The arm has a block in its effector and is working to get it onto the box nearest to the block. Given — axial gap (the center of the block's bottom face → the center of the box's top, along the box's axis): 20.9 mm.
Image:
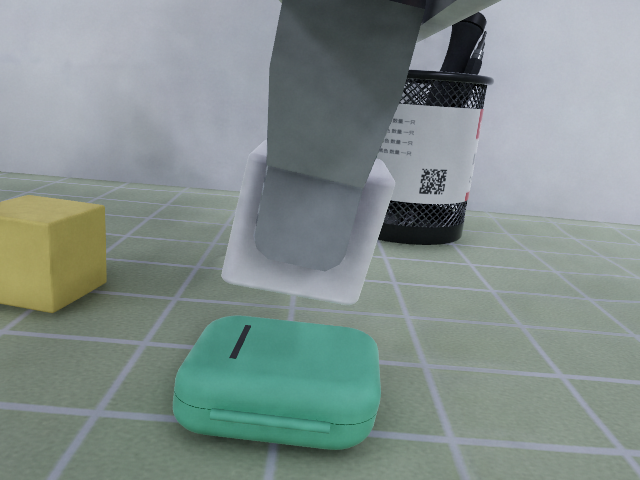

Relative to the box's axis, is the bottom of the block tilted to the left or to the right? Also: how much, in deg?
Left, 5°

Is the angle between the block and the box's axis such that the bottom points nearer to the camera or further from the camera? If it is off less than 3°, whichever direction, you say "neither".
neither

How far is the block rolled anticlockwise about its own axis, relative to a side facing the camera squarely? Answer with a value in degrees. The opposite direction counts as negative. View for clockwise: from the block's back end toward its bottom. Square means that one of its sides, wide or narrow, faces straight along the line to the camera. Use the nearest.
-1

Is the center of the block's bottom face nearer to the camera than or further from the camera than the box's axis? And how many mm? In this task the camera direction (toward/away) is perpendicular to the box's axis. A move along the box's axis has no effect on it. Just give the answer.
0 mm

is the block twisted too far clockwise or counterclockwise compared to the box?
counterclockwise

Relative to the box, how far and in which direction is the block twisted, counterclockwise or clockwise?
It's twisted 2° counterclockwise.

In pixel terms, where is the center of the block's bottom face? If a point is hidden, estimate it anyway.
(292, 272)

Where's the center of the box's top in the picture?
(287, 345)

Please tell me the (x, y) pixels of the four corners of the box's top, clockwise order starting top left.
(218, 309), (371, 326), (375, 391), (181, 369)

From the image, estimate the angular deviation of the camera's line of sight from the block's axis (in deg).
69°

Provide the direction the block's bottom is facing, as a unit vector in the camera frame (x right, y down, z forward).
[-0.18, 0.94, 0.29]

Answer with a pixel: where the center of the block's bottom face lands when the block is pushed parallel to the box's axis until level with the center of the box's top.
(287, 346)

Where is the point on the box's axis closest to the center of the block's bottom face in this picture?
(292, 271)
